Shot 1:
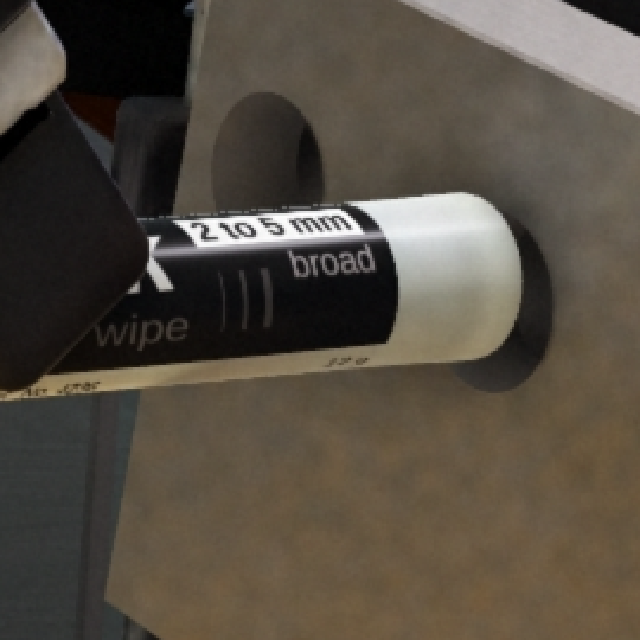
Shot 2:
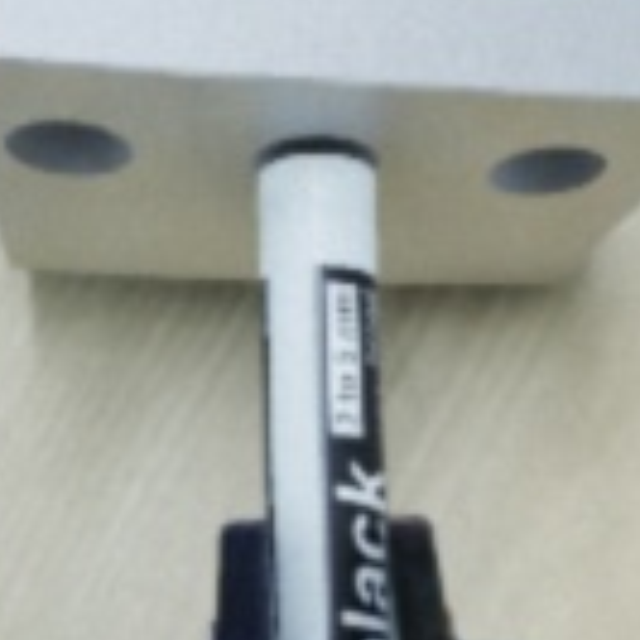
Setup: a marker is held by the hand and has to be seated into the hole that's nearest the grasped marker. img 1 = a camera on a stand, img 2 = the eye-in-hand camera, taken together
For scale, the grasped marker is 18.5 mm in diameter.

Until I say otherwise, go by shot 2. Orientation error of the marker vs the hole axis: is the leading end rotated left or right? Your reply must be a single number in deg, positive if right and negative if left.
0.7

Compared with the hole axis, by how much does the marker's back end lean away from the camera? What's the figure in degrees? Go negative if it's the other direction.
-0.6

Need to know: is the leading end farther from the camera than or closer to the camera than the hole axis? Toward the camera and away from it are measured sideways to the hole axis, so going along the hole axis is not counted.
Closer

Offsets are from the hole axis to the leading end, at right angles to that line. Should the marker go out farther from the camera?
Yes
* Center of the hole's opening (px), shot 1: [488, 300]
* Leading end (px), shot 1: [467, 276]
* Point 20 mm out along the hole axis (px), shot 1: [352, 314]
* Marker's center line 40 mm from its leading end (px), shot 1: [180, 299]
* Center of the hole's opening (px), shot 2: [315, 163]
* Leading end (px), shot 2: [316, 176]
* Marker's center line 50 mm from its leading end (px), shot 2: [325, 494]
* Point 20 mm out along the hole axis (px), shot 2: [318, 281]
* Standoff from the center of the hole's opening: 3.6 mm
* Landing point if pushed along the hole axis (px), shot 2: [316, 155]
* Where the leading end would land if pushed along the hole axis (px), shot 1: [491, 274]

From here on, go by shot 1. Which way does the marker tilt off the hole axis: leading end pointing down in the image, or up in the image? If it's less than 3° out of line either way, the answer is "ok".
ok

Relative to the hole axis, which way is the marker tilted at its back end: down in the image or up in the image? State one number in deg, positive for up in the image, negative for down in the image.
0.7
